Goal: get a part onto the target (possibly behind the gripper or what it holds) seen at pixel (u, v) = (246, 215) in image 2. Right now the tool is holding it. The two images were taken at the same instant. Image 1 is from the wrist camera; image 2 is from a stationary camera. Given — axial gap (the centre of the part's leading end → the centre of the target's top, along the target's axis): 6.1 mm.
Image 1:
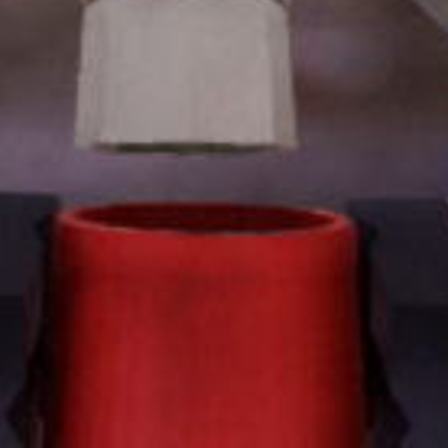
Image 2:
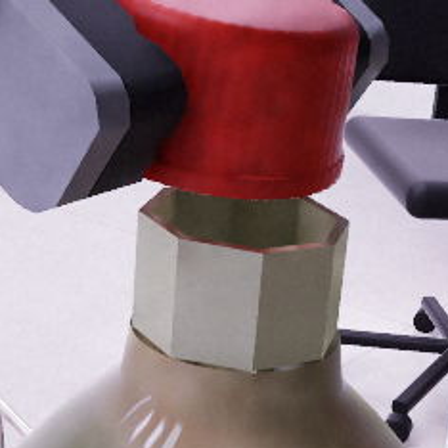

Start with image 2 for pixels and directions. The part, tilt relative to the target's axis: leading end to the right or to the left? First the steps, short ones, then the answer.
Leading end at [215, 150]
10 mm back along its center line: [226, 71]
If it were straight, that would be at [221, 69]
The difference has a component of 5.7 px to the right
At about 8.61 px/mm, that's 5.7 / 8.61 = 0.7 mm
Its back end leans asin(0.7 / 10) = 4° that way, so its leading end points to the left
Answer: left
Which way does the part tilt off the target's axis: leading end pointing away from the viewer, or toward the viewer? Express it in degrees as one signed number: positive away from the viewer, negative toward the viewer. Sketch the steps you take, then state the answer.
If it were straight, the part would be seen about 74° from end-on
It's seen about 71° from end-on
Its back end leans 74 - 71 = 3° toward the viewer, so its leading end points away from the viewer
Answer: 3
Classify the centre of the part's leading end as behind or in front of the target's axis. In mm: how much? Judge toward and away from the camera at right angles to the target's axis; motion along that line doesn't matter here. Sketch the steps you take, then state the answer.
Image 2: leading end at [215, 150], target at [246, 215]
Image 1: leading end at [203, 215], target at [184, 149]
Let g be the gap along the axis, d the offset away from image 2's camera, and s the offset to the right in image 2
s ≈ -4.2 mm
In image 2 it looks 7.5 mm out along the axis: 0.95 g + 0.32 d = 7.5
In image 1 it looks 2.0 mm across the axis (right is positive): 0.82 d + 0.57 s = 2.0
Solving: g = 6.1 mm, d = 5.4 mm
Answer: 5.4 mm behind
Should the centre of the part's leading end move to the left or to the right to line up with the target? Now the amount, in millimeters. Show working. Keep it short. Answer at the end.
Leading end at [215, 150], target at [246, 215]
Gap along the axis ≈ 6.1 mm
Pushed straight on, it lands at [212, 198]
Its miss has a component of 34.9 px to the left
Scale that way ≈ 8.34 px/mm
Offset = 34.9 / 8.34 = 4.2 mm
Answer: 4.2 mm right
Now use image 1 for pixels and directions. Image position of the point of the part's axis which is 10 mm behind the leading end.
[204, 346]
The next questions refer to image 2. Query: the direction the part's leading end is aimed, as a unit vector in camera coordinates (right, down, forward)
[-0.22, 0.87, 0.45]
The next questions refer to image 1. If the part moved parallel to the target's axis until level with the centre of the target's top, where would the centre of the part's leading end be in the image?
[202, 145]
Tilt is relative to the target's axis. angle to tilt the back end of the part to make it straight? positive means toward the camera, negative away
+5°
